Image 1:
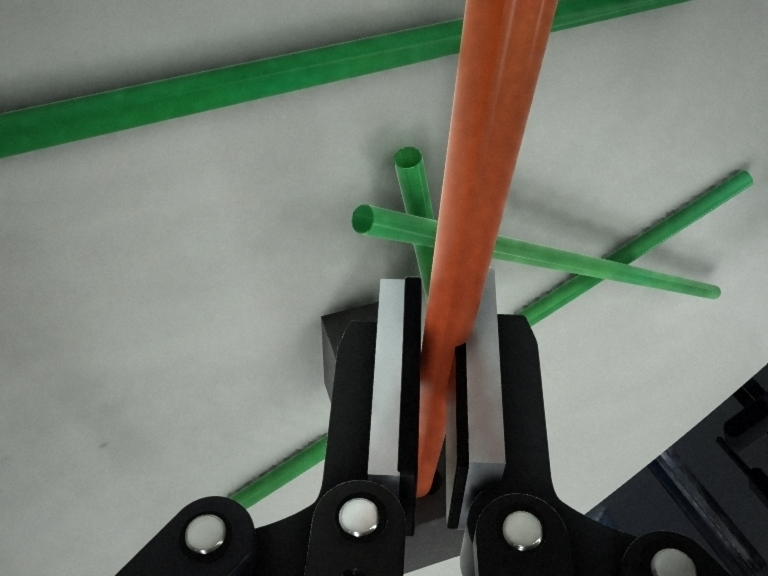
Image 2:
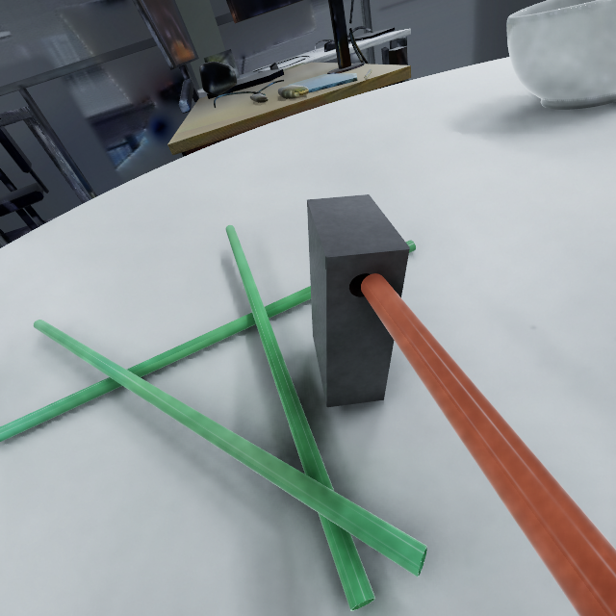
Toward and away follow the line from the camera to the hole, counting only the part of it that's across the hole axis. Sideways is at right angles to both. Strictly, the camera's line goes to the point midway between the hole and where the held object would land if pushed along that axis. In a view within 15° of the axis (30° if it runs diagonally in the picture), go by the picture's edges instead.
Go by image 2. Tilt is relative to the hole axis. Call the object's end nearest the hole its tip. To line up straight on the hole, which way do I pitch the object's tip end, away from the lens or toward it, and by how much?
Toward the lens, 4.6°
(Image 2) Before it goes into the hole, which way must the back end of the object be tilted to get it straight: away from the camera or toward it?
The back end must be tilted 4.6° away from the camera.
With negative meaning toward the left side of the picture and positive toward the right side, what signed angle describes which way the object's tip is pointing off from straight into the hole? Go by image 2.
-6.2°
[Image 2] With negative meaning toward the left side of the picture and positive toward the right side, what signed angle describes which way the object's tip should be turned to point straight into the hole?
+6.2°
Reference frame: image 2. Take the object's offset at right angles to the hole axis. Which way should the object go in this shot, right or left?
It should go left.
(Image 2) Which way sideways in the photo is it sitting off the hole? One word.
right
